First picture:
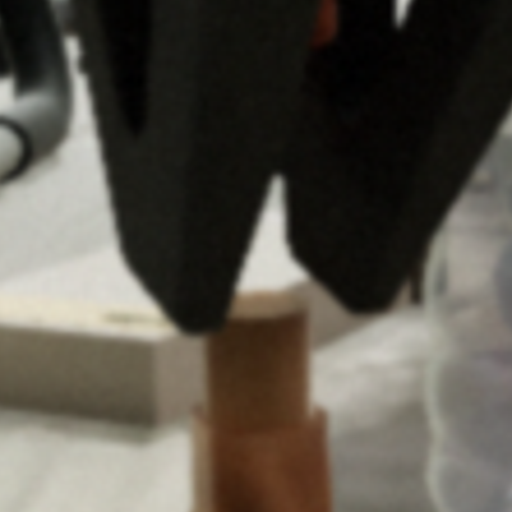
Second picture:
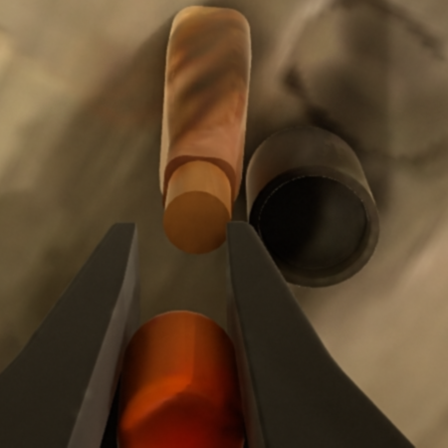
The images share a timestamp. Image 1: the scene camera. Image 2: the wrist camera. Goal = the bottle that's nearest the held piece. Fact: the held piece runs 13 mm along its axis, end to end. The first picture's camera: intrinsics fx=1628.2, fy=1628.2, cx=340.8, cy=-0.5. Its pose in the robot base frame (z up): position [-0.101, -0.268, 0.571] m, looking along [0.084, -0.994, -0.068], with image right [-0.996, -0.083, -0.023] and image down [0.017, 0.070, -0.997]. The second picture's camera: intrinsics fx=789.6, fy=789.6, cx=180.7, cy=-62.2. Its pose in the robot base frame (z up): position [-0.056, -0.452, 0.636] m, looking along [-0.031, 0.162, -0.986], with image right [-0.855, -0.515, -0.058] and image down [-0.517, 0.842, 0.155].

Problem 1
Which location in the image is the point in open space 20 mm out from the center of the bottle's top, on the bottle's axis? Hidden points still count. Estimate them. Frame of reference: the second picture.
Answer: (190, 314)

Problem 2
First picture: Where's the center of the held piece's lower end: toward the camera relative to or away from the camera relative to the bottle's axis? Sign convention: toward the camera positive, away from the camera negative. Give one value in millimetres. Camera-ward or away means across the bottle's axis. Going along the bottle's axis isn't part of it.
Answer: 4.2

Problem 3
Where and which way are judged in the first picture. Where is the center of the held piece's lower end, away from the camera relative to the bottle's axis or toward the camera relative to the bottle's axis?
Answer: Toward

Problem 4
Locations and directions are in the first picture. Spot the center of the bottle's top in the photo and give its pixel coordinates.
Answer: (256, 304)

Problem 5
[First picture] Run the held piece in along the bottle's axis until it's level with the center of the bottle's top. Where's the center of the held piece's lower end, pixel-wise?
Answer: (266, 316)

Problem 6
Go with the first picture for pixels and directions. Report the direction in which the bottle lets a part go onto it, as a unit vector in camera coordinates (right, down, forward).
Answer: [0.02, 1.00, 0.07]

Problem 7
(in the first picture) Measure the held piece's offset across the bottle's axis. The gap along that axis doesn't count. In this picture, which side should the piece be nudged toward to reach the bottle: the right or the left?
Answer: It should be nudged toward the left.

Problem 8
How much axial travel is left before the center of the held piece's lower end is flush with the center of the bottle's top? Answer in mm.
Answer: 22.3 mm

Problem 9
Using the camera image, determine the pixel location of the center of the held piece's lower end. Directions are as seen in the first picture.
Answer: (259, 47)

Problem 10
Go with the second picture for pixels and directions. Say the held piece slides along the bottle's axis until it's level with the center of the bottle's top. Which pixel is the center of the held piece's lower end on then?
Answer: (190, 250)

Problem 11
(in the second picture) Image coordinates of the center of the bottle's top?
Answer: (196, 222)

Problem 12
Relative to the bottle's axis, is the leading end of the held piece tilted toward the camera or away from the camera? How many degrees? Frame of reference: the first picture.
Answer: 7.6 deg toward

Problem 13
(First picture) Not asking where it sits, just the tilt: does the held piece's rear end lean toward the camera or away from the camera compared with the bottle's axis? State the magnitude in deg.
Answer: 7.6 deg away

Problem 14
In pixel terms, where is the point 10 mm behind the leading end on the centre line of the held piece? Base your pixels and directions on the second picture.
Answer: (180, 421)

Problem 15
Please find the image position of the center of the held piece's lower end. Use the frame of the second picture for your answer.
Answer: (180, 362)

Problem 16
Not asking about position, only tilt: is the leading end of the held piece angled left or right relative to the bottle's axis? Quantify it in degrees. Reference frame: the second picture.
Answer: 2.8 deg left
